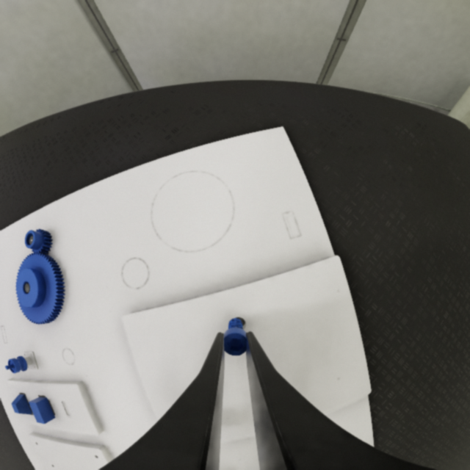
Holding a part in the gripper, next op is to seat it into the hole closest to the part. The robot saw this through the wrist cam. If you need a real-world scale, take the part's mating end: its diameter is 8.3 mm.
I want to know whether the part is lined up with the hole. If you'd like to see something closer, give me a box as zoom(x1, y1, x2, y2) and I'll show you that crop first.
zoom(170, 270, 270, 370)
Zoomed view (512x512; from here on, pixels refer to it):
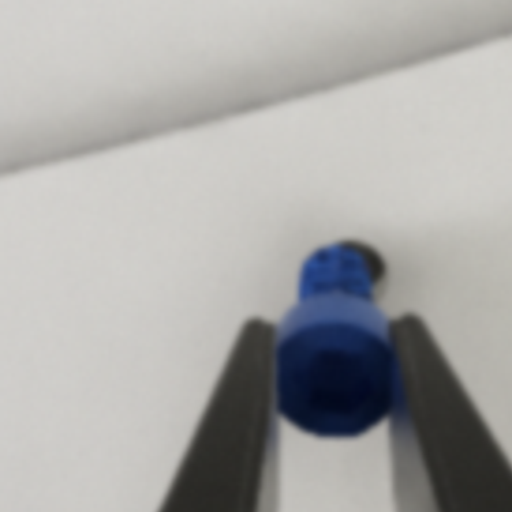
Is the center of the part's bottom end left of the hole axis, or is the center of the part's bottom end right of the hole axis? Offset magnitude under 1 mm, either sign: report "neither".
left
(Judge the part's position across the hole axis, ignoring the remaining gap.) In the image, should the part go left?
No
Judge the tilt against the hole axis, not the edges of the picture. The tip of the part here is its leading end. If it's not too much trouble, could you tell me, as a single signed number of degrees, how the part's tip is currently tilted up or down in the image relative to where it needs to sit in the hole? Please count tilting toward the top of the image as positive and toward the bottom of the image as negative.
+12.3°
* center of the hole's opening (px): (349, 277)
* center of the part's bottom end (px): (335, 276)
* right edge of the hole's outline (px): (387, 277)
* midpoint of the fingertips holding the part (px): (326, 337)
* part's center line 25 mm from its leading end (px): (332, 369)
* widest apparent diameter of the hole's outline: 75 px
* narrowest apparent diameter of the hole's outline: 73 px
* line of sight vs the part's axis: 21.7 degrees
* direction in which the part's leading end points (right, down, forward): [0.01, 0.00, 1.00]
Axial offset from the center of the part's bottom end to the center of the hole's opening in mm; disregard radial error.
Unclear from nearly end-on: probably 2 to 18 mm. A side view would help.
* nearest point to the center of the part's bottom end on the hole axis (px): (348, 283)
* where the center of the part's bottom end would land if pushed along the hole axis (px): (336, 271)
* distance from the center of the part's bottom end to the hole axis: 1.8 mm
